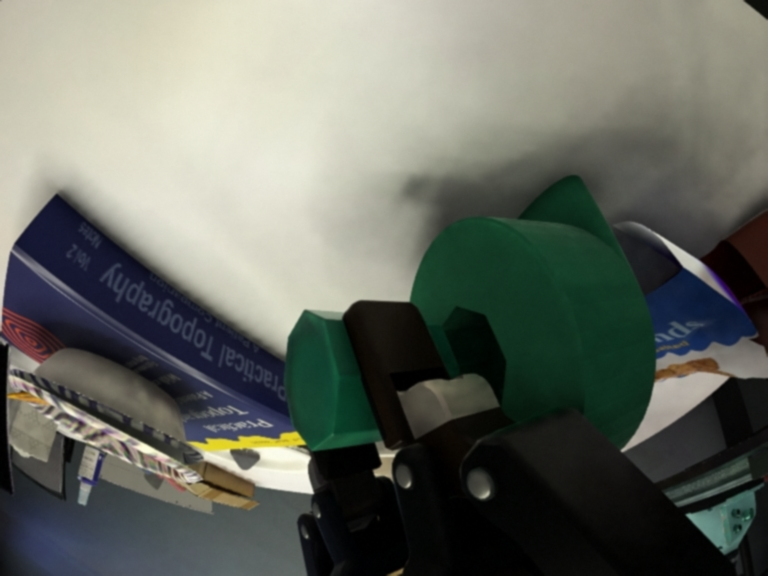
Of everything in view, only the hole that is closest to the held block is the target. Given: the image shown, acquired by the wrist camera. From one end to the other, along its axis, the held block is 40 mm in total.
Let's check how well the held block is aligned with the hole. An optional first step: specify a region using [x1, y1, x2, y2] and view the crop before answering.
[250, 250, 550, 550]
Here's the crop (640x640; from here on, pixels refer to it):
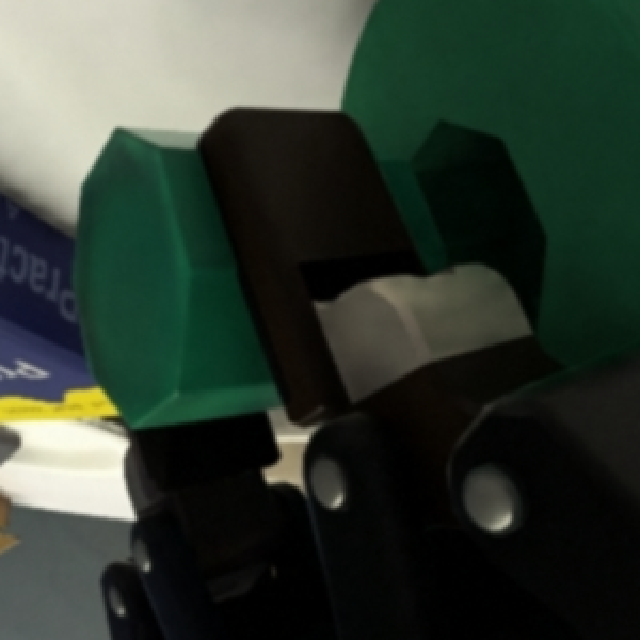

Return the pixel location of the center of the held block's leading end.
(356, 266)

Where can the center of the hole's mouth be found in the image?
(461, 249)

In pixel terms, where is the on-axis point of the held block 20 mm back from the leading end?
(246, 271)

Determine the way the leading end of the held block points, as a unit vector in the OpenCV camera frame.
[0.83, 0.10, 0.55]

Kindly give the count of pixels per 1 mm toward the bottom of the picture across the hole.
6.5

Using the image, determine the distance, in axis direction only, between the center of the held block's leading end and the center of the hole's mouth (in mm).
13.1

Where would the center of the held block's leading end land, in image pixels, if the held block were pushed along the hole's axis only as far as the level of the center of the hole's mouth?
(428, 254)

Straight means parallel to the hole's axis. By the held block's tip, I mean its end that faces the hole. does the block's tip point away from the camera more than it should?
yes

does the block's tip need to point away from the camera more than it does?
no

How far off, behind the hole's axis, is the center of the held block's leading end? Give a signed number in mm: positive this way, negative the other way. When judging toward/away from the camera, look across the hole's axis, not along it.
+10.2

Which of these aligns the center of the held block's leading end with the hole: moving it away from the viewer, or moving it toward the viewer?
toward

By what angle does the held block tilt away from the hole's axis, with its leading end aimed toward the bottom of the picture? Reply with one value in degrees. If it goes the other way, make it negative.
+4

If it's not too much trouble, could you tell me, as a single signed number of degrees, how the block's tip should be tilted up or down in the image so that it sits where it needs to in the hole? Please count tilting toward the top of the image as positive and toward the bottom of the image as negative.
+4°
